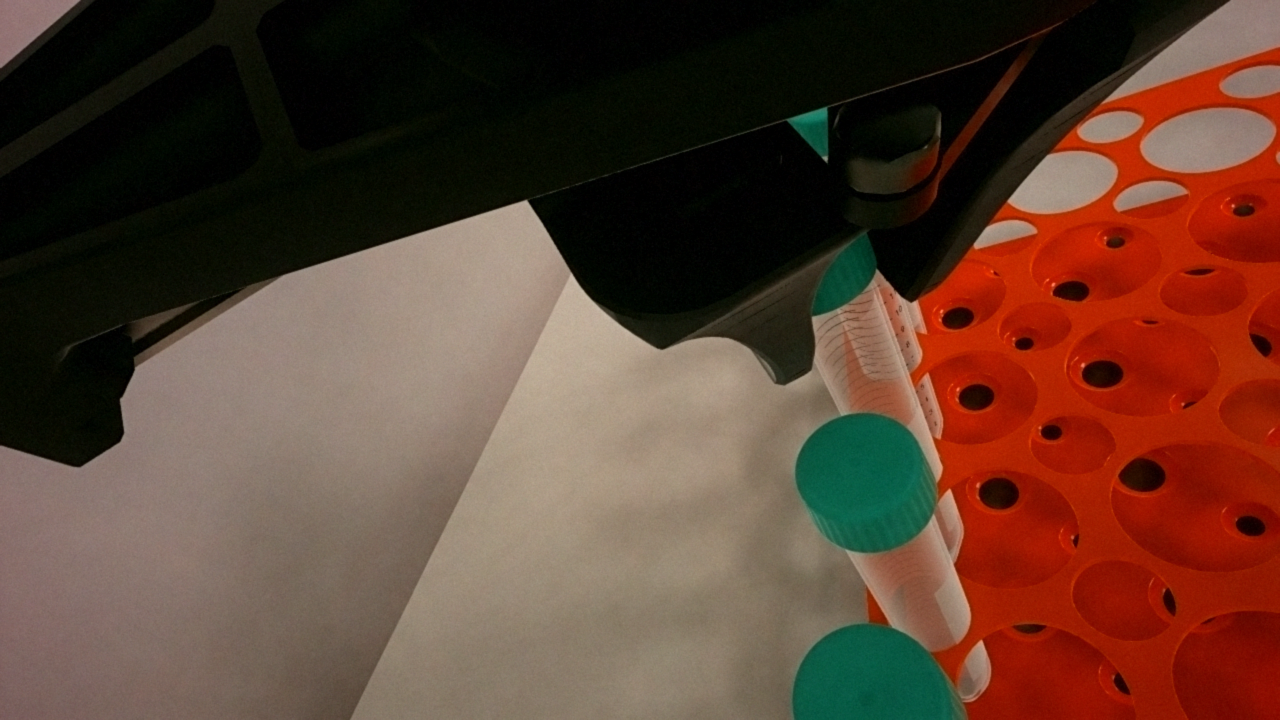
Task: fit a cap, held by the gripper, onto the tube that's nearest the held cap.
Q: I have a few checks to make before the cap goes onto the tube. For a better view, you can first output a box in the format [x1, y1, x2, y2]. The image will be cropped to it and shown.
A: [740, 180, 970, 410]
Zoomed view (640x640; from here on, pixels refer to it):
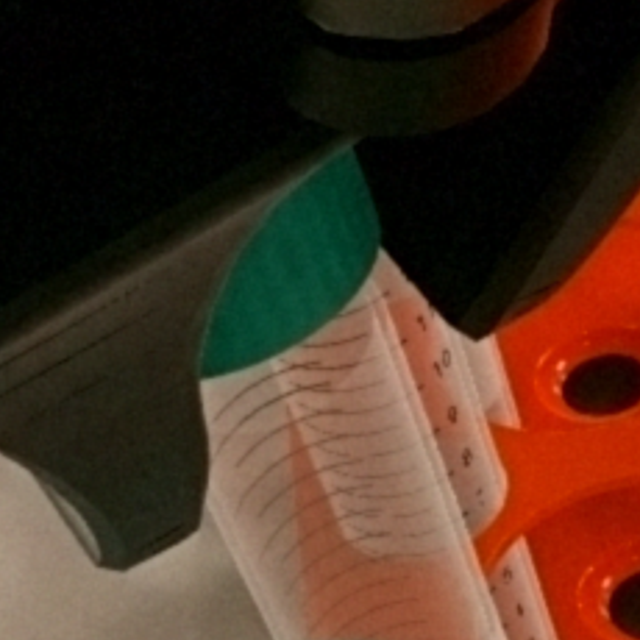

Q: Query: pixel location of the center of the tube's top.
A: (263, 340)

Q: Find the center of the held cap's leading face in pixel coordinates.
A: (213, 272)

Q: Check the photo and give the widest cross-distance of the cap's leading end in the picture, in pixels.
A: 341

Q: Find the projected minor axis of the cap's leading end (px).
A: 196

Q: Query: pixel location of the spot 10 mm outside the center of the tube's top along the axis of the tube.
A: (220, 240)

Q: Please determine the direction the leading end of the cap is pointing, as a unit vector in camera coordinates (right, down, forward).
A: [0.42, 0.69, 0.59]

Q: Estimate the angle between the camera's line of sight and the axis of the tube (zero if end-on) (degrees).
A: 47

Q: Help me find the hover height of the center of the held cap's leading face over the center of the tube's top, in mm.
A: 12

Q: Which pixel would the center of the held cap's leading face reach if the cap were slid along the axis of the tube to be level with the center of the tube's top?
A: (263, 390)

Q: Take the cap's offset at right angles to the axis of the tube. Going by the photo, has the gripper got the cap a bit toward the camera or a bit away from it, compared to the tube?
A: A bit toward the camera, 5 mm.

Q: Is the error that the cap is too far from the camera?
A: No

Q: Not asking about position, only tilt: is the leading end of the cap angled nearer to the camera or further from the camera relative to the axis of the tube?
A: nearer

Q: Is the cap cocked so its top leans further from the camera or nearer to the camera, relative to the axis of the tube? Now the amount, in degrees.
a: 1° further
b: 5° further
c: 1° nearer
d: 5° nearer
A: b

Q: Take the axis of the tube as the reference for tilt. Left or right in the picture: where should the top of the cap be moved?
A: Left

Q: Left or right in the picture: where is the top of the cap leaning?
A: Right
